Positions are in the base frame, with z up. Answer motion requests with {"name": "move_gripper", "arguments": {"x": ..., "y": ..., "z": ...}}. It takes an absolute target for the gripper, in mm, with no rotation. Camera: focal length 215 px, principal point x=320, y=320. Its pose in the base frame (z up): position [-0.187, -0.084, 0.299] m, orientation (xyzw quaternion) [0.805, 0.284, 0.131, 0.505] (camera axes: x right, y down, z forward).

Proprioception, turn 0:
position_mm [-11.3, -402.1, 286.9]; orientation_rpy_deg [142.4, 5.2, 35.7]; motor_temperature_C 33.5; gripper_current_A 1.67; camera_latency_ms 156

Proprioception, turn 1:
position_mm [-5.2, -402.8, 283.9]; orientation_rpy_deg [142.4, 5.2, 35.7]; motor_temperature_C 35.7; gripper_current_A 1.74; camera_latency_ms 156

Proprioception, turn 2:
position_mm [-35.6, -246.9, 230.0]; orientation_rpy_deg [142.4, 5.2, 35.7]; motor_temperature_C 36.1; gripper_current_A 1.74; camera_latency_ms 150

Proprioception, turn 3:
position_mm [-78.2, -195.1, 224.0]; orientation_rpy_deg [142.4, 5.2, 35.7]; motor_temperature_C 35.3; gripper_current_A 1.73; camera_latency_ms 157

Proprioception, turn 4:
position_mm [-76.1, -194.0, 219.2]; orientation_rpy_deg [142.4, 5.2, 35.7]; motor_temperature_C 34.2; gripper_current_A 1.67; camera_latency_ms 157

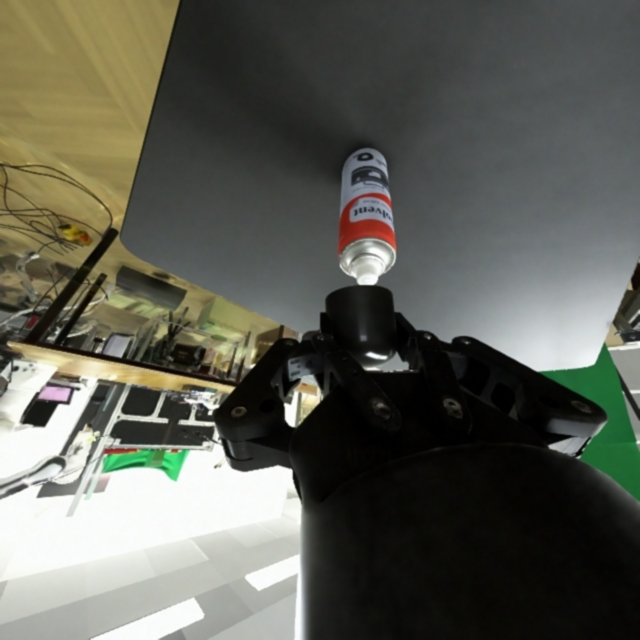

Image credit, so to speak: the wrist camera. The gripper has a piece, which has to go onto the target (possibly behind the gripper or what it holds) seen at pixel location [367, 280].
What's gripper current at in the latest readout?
1.67 A
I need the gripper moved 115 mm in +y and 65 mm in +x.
{"name": "move_gripper", "arguments": {"x": -11.1, "y": -79.0, "z": 219.2}}
